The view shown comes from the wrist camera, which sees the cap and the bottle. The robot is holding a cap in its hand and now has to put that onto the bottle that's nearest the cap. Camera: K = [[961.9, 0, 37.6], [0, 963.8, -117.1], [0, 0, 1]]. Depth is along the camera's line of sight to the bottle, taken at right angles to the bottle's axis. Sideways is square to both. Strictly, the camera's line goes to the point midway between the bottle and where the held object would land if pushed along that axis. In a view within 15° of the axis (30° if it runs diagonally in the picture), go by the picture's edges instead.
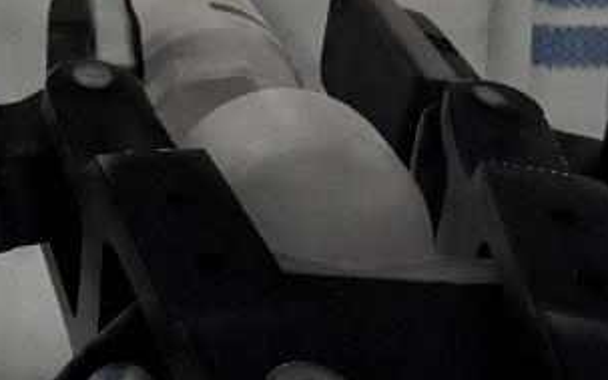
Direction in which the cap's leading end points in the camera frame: [0.00, 0.03, 1.00]
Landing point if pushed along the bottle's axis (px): (236, 142)
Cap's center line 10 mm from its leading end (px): (302, 245)

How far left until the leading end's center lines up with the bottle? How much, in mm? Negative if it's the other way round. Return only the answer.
2.7
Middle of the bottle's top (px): (221, 149)

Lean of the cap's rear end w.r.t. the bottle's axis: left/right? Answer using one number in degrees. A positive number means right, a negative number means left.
3.2
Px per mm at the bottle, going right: 6.2

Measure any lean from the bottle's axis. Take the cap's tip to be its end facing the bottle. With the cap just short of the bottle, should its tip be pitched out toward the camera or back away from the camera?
Out toward the camera

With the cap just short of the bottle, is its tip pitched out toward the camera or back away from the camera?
Back away from the camera
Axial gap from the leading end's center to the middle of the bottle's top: 30.1 mm
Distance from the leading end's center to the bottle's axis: 2.7 mm
